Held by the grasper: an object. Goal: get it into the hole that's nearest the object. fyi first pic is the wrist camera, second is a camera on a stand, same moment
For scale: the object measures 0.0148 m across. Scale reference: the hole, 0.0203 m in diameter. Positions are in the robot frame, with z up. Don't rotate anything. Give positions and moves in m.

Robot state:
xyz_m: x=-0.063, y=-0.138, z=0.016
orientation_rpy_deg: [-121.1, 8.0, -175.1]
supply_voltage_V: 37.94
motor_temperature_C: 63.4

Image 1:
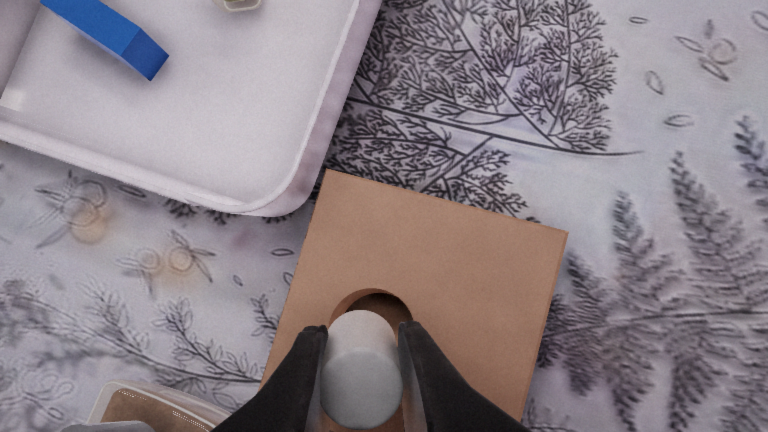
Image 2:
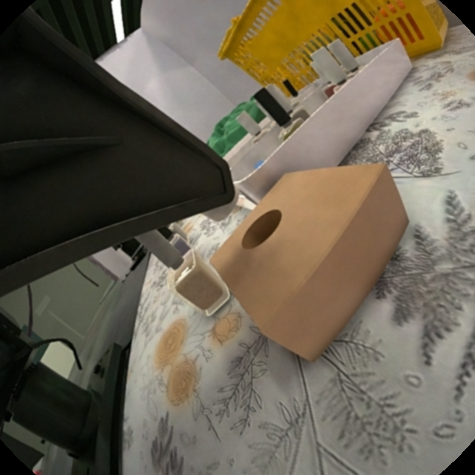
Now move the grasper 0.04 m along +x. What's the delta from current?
x=0.040, y=0.000, z=0.000
